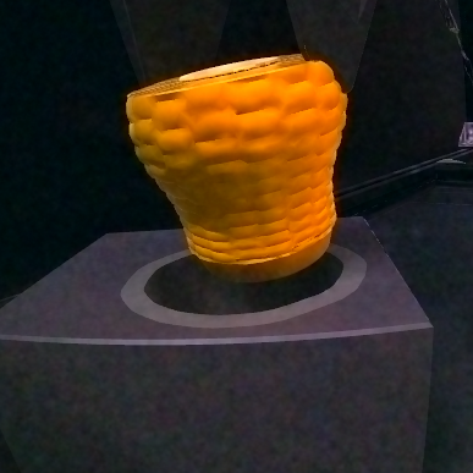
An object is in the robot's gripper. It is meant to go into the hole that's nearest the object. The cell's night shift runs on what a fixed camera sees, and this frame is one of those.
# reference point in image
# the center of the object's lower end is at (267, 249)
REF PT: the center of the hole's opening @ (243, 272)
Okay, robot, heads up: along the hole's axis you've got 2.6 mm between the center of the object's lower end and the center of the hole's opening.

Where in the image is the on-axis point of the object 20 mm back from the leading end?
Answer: (246, 152)
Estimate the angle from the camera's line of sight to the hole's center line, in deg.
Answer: 70
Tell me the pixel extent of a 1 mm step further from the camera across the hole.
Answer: 1.8
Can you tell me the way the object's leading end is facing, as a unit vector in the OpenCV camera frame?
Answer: [0.16, 0.92, 0.36]
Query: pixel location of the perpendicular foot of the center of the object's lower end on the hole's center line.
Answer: (241, 259)
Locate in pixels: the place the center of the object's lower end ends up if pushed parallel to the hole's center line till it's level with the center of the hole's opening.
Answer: (268, 261)
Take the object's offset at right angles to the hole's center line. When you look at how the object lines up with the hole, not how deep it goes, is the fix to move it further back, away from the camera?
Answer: No
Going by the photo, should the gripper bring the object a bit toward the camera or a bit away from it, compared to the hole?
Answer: A bit toward the camera, 5 mm.
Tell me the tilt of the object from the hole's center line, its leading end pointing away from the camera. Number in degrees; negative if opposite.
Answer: 10
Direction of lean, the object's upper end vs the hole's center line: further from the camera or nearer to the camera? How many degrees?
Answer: 10° nearer
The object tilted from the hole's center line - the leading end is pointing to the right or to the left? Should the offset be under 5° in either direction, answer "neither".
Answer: Right
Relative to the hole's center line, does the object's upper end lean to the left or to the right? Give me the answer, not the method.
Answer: Left
